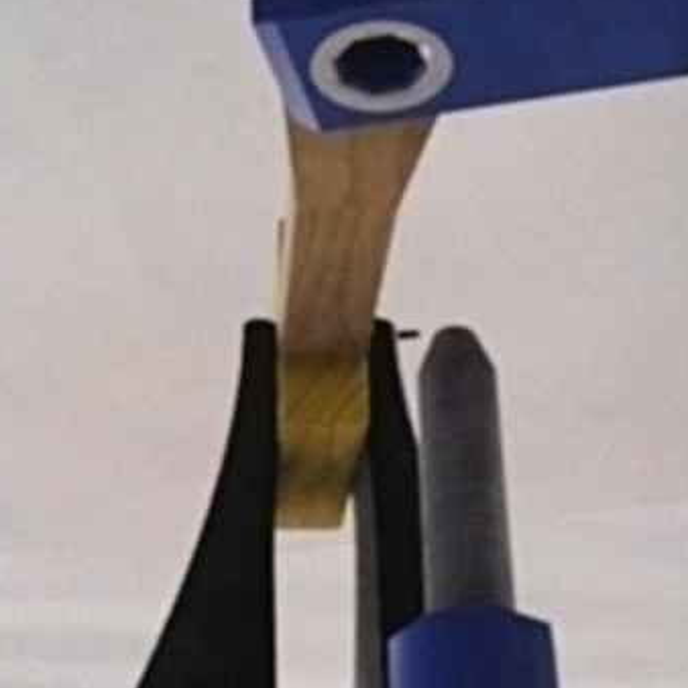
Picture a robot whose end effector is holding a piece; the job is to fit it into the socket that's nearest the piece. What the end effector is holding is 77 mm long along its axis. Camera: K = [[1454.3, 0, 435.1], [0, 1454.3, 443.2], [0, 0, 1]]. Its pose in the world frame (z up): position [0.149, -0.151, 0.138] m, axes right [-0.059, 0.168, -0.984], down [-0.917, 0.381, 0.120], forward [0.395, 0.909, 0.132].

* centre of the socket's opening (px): [381, 67]
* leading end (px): [454, 337]
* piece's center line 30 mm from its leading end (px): [470, 601]
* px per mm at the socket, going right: 9.4
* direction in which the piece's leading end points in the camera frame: [-0.04, -0.82, 0.57]
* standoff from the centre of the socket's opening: 30.9 mm
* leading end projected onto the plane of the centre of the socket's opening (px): [432, 85]
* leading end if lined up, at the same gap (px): [399, 323]
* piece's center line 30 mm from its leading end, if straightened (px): [479, 625]
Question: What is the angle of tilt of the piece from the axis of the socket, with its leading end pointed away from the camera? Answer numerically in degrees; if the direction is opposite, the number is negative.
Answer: 11
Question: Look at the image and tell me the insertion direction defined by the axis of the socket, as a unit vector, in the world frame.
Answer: [1.00, 0.00, 0.01]
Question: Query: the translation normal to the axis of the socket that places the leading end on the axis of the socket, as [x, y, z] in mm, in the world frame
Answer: [-0.1, -4.4, 4.8]
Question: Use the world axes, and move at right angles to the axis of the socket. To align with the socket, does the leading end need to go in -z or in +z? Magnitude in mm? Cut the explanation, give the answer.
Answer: +z, 4.8 mm
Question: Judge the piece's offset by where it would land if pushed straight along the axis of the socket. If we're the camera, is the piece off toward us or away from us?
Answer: away from us
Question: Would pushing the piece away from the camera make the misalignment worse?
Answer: Yes
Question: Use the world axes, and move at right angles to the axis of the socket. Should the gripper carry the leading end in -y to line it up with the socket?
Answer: yes
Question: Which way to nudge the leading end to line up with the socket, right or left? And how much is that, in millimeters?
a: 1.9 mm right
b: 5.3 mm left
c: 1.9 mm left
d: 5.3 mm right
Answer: b
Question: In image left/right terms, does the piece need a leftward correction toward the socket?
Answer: Yes
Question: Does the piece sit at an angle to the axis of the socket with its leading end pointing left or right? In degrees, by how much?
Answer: right, 1°
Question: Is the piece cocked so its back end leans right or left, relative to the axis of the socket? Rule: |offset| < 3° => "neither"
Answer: neither
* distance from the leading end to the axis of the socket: 6.5 mm
